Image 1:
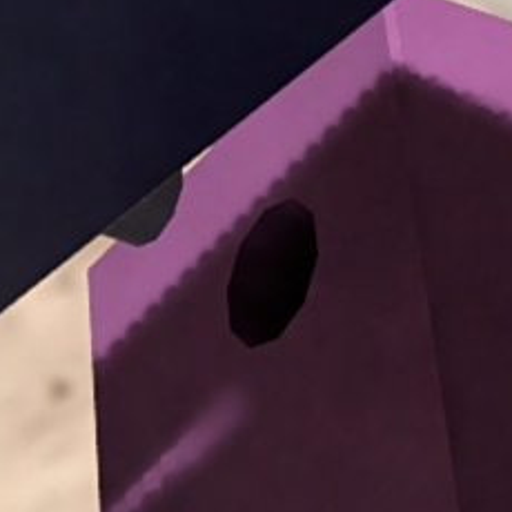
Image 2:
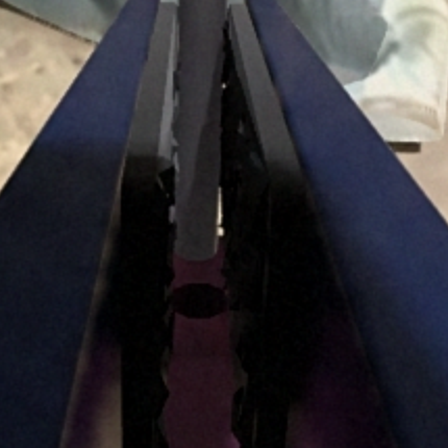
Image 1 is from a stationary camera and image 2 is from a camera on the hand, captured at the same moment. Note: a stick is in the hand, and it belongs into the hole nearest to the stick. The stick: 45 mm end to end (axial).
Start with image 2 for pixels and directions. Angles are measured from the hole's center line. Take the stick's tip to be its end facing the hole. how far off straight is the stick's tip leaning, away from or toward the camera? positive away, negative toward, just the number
+2°
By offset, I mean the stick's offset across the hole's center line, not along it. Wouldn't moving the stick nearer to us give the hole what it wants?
No
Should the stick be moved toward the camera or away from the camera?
away from the camera
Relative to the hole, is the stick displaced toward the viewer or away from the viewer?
Toward the viewer
